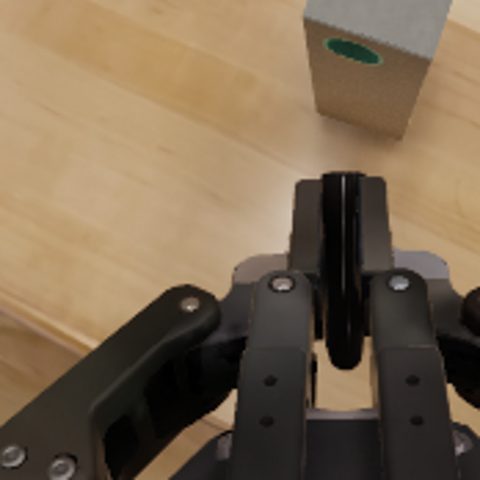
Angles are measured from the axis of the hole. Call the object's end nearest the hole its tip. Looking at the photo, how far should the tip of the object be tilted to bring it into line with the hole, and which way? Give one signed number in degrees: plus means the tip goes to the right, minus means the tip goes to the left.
20°
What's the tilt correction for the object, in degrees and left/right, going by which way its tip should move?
20° right
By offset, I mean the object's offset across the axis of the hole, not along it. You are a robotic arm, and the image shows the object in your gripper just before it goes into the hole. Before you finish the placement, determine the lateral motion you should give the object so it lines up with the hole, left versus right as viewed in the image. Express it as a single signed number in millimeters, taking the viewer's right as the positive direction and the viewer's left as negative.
-8.4 mm
